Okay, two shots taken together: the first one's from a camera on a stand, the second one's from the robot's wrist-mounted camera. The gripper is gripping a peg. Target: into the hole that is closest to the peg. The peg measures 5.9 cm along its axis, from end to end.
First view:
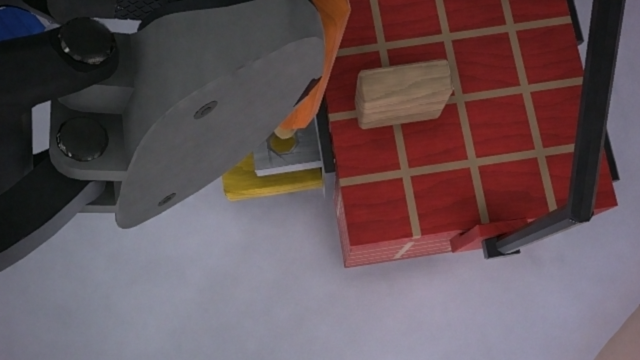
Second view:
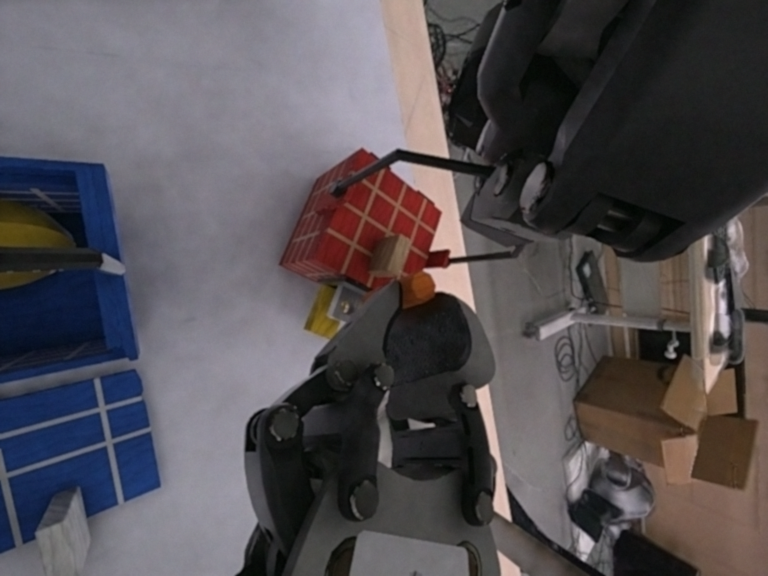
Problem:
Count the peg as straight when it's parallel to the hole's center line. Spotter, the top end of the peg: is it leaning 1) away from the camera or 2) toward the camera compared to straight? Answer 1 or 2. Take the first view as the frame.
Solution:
1
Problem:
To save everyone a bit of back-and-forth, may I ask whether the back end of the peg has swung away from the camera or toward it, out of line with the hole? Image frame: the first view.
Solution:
Away
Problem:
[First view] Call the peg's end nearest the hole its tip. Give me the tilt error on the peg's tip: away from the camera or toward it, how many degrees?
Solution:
Toward the camera, 7°
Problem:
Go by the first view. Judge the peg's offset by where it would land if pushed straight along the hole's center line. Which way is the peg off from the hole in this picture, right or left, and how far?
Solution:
Right, 0.6 mm
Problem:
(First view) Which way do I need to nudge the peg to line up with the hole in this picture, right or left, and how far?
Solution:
Left, 0.6 mm
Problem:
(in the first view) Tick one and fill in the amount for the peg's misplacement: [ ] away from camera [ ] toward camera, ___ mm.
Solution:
Toward camera, 1.6 mm
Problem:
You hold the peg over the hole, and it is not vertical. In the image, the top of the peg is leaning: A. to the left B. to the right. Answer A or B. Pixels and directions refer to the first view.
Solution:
B
